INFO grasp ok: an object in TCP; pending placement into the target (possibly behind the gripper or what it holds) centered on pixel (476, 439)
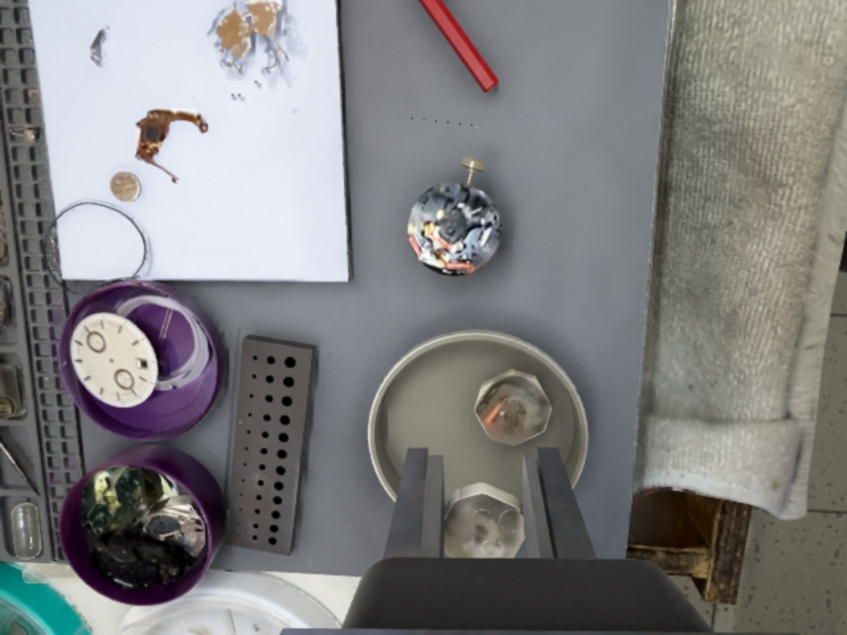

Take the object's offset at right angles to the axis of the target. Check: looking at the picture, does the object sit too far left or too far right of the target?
Too far right
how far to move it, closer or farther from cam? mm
farther, 10 mm
